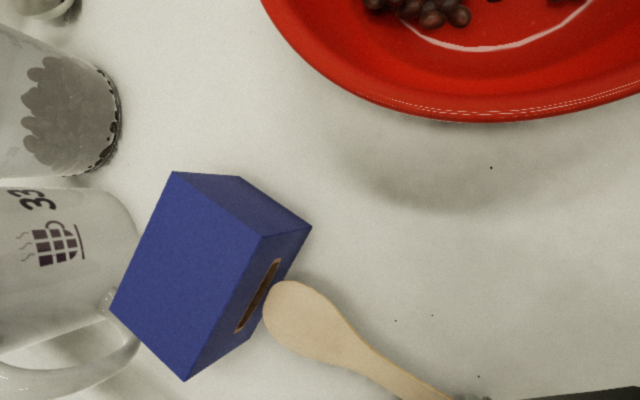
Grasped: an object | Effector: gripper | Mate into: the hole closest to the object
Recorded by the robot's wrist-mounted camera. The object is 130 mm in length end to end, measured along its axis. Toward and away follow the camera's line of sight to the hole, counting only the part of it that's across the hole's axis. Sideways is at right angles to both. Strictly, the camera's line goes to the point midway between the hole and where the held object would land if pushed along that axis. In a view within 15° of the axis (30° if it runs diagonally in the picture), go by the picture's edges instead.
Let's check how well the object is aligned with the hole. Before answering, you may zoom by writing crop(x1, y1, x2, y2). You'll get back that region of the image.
crop(180, 100, 480, 400)
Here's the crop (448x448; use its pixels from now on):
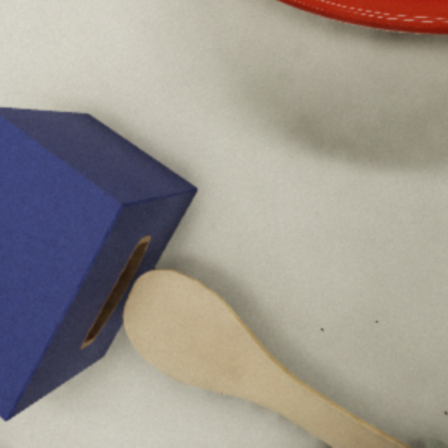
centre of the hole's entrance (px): [118, 291]
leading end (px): [130, 293]
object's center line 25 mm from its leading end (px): [199, 337]
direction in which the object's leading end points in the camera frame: [-0.84, -0.43, 0.33]
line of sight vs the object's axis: 71°
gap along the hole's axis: 2.0 mm
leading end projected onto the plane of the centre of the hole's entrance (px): [125, 289]
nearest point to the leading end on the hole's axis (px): [123, 295]
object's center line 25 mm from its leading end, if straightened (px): [196, 345]
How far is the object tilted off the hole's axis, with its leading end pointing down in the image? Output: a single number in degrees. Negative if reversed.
5
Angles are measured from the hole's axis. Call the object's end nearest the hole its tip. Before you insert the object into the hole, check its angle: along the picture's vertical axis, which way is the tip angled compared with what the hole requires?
Down
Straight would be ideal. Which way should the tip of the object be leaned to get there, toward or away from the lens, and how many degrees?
Toward the lens, 3°
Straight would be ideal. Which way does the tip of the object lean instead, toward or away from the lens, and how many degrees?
Away from the lens, 3°
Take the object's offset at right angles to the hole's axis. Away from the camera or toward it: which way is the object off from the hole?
away
